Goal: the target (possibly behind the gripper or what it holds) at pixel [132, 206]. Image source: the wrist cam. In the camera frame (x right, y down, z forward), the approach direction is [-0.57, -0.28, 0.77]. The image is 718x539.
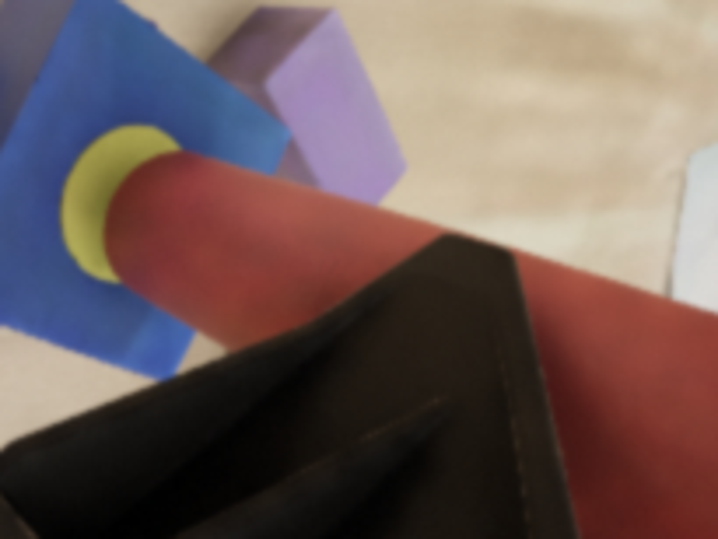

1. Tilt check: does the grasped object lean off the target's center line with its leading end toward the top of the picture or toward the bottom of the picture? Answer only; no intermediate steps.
Up
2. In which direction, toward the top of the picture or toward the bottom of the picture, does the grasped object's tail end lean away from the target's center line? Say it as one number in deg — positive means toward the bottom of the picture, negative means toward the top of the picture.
1.6
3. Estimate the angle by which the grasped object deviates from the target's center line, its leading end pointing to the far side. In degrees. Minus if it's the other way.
3.1
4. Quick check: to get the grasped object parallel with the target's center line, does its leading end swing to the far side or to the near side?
Near side
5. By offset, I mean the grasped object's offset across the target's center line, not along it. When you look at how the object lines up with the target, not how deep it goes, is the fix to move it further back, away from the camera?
No
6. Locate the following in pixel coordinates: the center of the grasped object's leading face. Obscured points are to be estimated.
x=170, y=225
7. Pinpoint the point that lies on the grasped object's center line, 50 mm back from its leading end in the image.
x=306, y=288
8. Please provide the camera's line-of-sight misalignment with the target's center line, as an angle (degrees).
36.1°
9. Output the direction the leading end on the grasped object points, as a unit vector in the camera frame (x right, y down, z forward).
[-0.52, -0.29, 0.80]
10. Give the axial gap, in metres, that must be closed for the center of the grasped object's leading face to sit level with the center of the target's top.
0.0031 m
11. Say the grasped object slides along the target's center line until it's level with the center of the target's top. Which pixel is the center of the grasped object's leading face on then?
x=163, y=222
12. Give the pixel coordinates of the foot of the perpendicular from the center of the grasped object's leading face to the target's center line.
x=139, y=208
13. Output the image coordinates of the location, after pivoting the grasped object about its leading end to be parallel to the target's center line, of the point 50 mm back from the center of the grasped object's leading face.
x=317, y=285
